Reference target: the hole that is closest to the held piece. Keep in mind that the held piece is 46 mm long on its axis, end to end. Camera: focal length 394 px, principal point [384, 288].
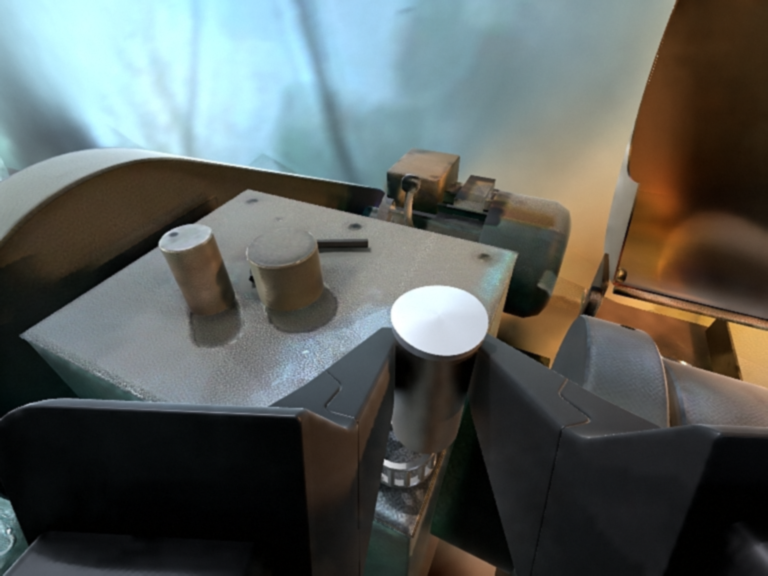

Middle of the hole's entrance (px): [400, 432]
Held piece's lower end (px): [424, 422]
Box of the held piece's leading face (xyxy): [391, 394, 458, 454]
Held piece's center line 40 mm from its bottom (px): [436, 332]
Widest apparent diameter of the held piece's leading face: 67 px
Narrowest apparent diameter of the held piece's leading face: 60 px
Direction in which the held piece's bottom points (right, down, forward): [0.00, 0.75, 0.66]
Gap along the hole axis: 11.5 mm
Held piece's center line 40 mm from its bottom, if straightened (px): [432, 331]
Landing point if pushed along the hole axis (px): [423, 441]

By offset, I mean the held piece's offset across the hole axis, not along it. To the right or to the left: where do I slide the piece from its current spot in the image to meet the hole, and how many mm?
To the left, 7.3 mm

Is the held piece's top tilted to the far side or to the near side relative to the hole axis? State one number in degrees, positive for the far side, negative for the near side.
-1

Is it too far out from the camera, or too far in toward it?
Too far in toward the camera, 2.5 mm.

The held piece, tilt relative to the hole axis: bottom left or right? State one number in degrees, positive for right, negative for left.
-1
